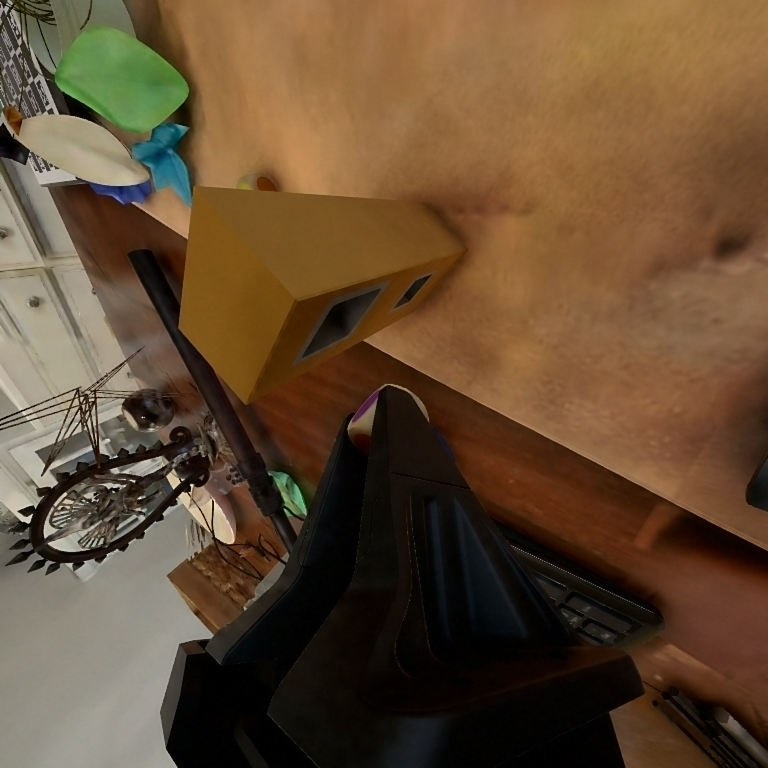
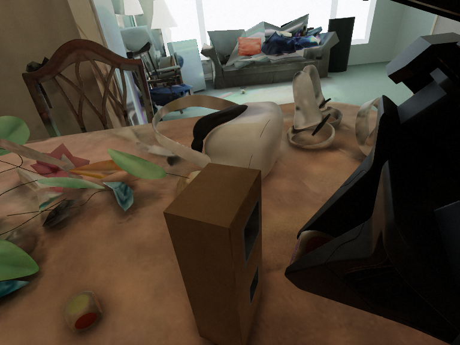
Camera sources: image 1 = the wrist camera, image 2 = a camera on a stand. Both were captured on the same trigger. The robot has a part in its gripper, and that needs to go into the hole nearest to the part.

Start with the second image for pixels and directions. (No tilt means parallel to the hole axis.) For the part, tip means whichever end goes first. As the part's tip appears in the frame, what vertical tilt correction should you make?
Tip tilted down
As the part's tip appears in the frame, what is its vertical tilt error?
Tip tilted up
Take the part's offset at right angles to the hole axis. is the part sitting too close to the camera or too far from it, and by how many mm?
too close to the camera, 12.5 mm
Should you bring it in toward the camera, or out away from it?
Out away from it
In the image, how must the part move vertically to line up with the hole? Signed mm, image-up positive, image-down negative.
+5.2 mm
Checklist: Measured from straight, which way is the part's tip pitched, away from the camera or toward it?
The tip is pitched 7° toward the camera.
